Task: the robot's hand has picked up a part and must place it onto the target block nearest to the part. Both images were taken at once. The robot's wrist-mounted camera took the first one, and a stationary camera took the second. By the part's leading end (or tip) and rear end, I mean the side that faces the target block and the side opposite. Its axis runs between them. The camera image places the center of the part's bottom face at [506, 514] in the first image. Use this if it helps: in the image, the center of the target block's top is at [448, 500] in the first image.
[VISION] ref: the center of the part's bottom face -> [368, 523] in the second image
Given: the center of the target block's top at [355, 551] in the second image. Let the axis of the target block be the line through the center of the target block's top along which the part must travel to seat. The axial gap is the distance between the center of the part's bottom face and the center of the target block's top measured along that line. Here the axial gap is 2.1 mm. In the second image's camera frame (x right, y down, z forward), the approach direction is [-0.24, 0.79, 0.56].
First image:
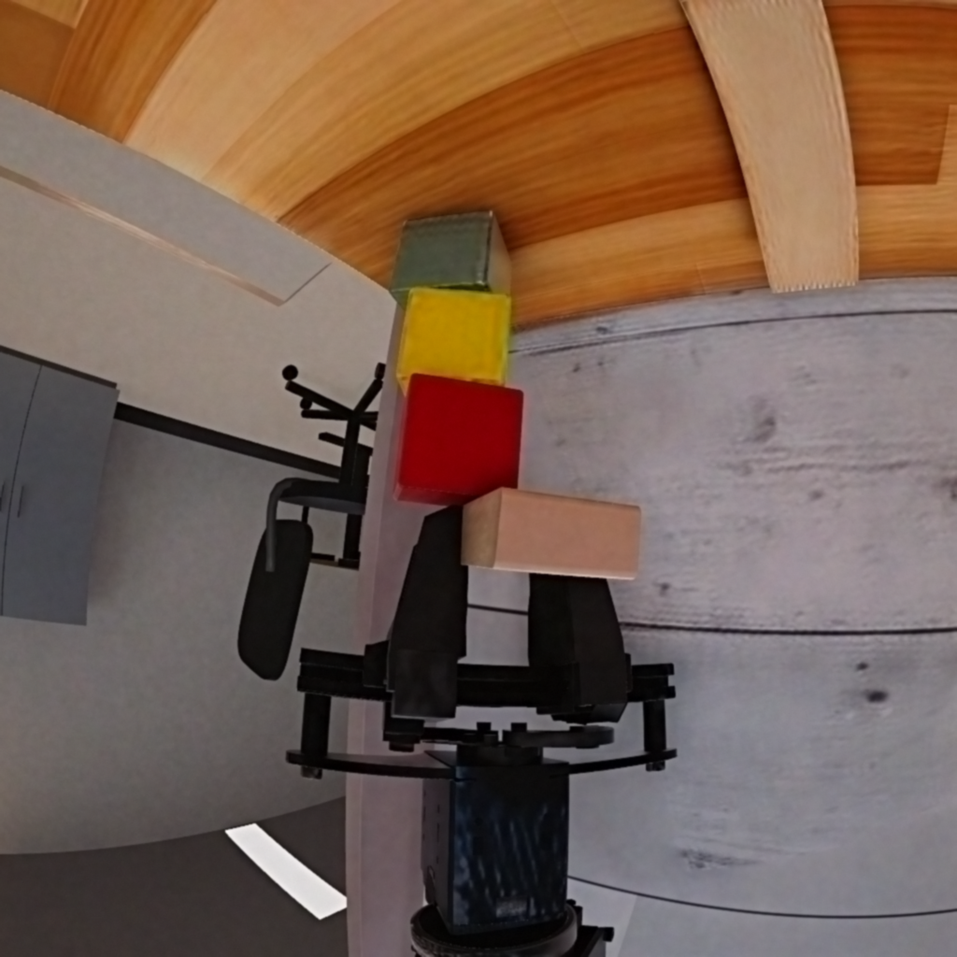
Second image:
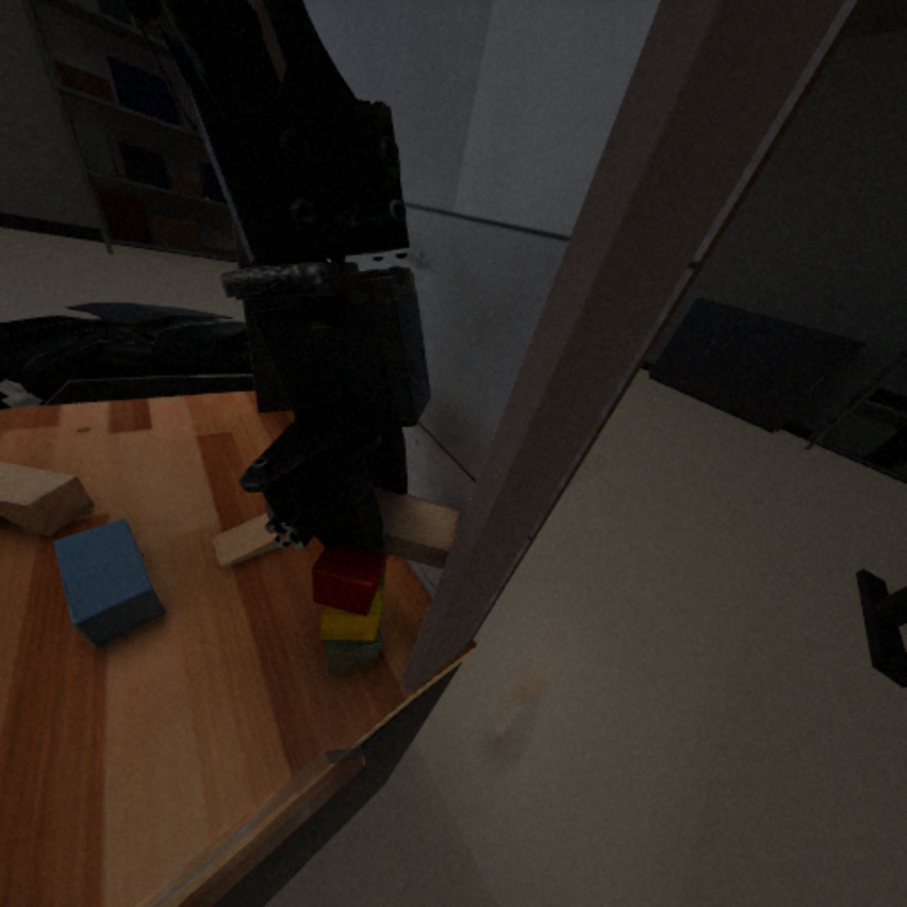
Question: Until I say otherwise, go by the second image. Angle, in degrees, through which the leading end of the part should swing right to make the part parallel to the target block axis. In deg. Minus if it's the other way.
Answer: 0

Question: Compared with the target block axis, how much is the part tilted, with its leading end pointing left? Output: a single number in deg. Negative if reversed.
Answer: 0

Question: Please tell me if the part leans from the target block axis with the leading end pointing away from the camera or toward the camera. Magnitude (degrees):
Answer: Away, 1°

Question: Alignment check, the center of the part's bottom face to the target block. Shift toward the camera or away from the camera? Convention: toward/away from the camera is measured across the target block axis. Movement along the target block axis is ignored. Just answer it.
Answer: Toward

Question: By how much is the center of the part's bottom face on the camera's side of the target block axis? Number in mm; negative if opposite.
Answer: -15.5

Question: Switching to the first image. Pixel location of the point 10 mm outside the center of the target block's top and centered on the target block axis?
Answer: [445, 537]

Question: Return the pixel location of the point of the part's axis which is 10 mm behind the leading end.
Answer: [503, 551]

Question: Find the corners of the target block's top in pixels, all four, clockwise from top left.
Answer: [396, 486], [518, 500], [489, 511], [391, 499]

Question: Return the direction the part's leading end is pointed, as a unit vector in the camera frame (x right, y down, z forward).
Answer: [0.10, -0.98, 0.18]

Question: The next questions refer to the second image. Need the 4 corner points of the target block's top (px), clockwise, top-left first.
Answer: [340, 520], [392, 535], [372, 586], [310, 569]

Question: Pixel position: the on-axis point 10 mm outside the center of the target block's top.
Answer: [356, 537]

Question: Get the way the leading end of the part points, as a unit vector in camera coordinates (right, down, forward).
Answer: [-0.24, 0.78, 0.57]

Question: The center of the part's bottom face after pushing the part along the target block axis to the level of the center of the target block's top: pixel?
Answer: [367, 526]

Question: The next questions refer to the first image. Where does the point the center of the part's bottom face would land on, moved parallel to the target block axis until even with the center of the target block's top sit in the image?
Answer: [507, 507]

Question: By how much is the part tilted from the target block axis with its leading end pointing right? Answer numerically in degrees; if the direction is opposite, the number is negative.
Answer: +1
